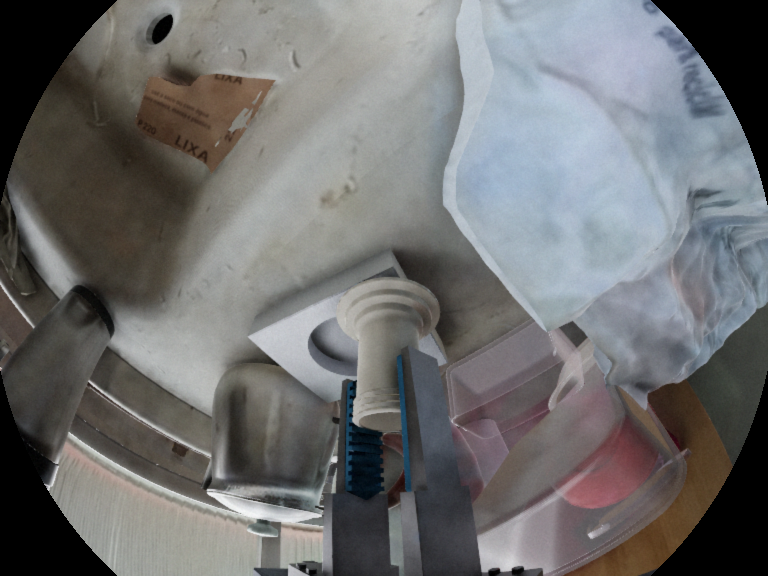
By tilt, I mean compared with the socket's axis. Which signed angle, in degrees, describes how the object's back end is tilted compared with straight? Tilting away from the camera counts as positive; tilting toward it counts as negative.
+7°
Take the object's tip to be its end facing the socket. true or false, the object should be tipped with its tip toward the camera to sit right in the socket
false
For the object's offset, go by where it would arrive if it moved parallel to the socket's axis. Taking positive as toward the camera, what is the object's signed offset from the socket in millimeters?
+31 mm
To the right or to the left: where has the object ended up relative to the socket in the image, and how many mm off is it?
To the right, 19 mm
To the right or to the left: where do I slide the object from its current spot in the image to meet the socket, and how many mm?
To the left, 19 mm
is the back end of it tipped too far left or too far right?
left
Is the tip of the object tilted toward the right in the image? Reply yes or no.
yes
